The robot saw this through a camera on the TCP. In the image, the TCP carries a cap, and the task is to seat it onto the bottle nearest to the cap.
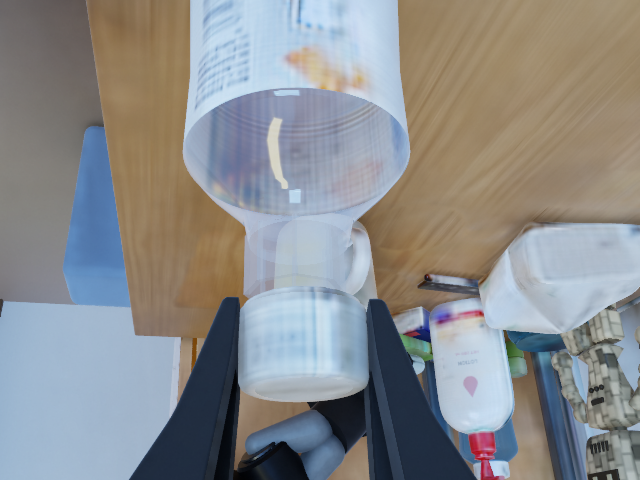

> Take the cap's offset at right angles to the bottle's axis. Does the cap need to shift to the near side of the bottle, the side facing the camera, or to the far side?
far

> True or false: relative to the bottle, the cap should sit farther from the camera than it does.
True

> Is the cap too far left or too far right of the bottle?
right

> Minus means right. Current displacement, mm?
-2 mm

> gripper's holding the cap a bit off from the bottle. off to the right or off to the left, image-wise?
to the right
